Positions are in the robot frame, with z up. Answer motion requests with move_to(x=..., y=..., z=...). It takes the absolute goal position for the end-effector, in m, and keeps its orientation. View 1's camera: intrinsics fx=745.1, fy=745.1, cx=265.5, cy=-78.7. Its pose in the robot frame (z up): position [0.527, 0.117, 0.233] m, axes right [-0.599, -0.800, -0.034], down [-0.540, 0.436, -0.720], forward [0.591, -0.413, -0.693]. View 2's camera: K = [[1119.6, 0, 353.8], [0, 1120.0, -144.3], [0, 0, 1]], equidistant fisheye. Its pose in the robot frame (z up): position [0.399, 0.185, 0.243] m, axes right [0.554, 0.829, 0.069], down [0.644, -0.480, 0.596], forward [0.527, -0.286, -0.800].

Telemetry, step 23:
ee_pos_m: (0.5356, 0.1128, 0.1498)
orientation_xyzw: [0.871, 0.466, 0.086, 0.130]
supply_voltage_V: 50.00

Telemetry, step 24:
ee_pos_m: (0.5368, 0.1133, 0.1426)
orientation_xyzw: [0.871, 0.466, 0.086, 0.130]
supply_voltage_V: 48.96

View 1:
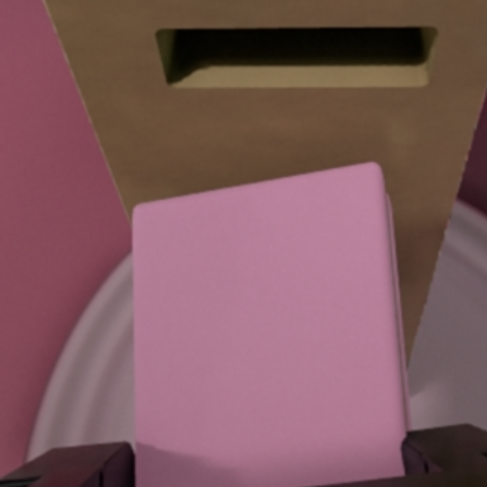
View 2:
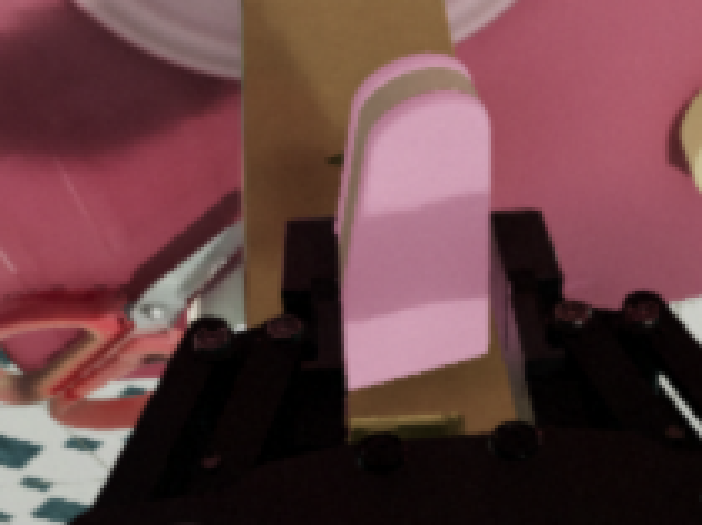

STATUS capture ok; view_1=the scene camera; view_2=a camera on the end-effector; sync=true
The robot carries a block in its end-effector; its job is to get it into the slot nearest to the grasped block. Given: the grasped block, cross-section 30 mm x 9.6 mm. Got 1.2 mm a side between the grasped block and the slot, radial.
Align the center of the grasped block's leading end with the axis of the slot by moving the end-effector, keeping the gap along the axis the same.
move_to(x=0.5342, y=0.1100, z=0.1566)
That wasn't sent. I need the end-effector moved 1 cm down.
move_to(x=0.5368, y=0.1133, z=0.1326)
